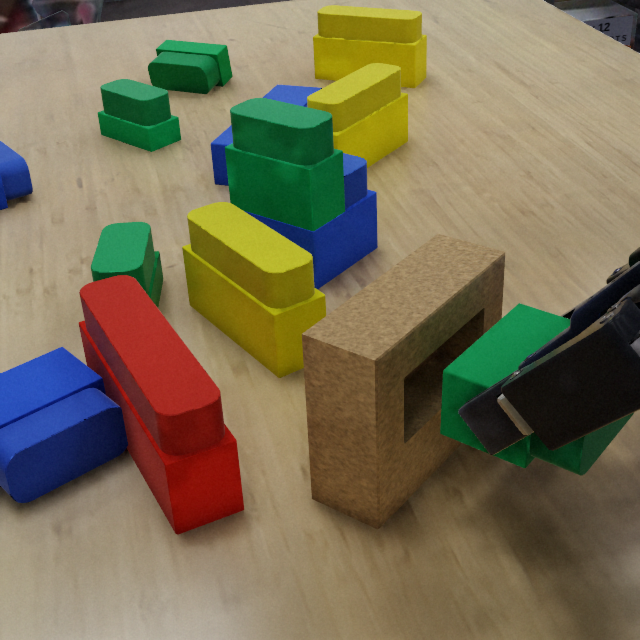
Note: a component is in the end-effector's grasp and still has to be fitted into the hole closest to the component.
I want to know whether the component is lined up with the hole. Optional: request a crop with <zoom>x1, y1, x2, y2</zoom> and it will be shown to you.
<zoom>370, 230, 630, 490</zoom>
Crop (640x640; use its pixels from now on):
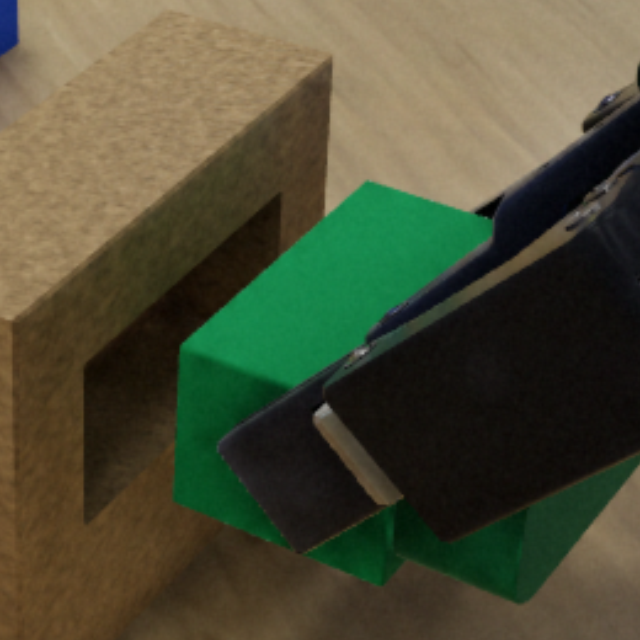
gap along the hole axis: 15 mm
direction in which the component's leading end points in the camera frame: [-0.80, -0.30, 0.52]
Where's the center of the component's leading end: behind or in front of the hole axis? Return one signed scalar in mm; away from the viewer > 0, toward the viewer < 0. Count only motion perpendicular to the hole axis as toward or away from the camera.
-1
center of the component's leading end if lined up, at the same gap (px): [261, 380]
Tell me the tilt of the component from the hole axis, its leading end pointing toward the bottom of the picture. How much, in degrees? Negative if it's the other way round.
-1
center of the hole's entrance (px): [185, 353]
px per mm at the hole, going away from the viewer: 2.4
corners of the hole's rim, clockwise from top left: [83, 364], [281, 190], [274, 344], [83, 527]
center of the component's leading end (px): [273, 335]
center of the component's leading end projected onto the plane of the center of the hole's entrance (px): [197, 309]
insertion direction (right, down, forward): [-0.80, -0.28, 0.53]
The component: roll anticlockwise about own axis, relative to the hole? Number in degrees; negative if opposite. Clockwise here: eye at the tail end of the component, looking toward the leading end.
-1
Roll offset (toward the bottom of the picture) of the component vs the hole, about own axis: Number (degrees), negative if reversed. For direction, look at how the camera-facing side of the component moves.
-1
